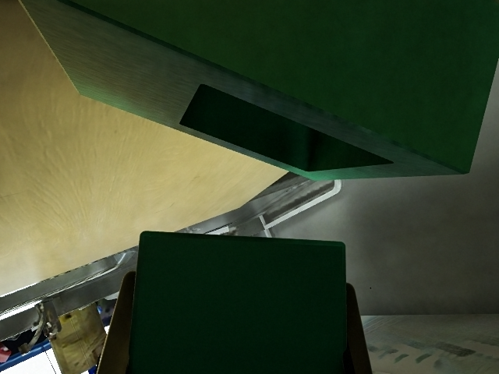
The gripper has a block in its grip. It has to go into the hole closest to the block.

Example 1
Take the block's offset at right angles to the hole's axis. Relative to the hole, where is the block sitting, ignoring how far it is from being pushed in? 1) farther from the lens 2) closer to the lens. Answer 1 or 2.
1
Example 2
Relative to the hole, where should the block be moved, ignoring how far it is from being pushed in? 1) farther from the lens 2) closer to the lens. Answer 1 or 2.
2
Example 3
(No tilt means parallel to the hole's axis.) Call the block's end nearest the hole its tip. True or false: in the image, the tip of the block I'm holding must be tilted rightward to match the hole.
True
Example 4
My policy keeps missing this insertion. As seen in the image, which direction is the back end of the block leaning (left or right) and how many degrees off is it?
Right, 14 degrees
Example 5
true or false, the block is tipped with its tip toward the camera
false
